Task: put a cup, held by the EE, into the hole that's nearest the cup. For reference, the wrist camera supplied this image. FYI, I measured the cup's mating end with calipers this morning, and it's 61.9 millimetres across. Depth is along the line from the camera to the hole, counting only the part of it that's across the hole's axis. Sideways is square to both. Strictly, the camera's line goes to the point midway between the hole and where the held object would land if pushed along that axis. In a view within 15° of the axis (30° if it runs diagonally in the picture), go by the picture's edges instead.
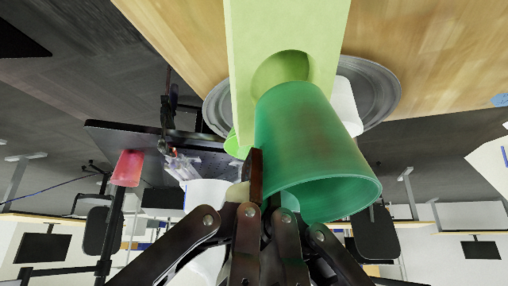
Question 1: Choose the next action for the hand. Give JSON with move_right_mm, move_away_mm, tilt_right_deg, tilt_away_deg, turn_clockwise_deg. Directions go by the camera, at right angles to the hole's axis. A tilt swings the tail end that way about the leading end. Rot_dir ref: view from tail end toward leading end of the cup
{"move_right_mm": 6.8, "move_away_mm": -3.2, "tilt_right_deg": 12, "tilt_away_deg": -9, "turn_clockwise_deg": 0}
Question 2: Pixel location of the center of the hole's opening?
(285, 86)
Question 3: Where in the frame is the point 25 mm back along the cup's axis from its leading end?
(295, 131)
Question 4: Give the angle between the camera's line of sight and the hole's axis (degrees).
32
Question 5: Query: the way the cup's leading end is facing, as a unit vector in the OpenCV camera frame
[-0.11, -0.80, 0.59]
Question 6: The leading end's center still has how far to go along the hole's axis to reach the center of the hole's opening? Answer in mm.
22.8 mm
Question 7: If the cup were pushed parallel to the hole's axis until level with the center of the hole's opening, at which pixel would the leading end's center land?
(281, 94)
